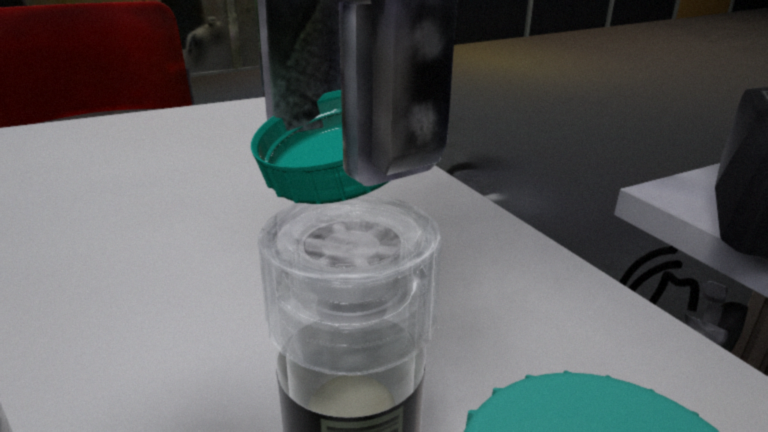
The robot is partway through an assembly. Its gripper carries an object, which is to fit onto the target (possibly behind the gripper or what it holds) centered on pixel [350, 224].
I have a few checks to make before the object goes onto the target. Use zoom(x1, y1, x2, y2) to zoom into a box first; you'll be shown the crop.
zoom(200, 30, 500, 330)
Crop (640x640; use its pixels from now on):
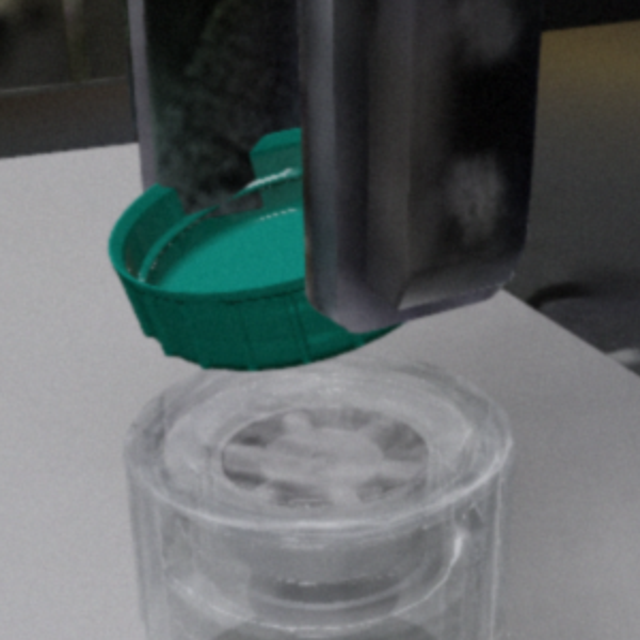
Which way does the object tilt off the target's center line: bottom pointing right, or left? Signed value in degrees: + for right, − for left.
+12.9
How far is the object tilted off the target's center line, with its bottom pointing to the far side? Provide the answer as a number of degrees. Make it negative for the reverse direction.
+7.9
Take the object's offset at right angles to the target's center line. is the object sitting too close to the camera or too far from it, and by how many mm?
too far from the camera, 9.2 mm
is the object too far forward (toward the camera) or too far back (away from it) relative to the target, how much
too far back, 9.2 mm
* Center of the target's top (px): (321, 414)
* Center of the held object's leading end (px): (303, 284)
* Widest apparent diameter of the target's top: 314 px
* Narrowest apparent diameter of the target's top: 150 px
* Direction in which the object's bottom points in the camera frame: [0.20, 0.79, 0.58]
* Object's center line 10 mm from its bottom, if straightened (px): (301, 205)
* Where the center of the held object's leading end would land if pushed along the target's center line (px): (305, 380)
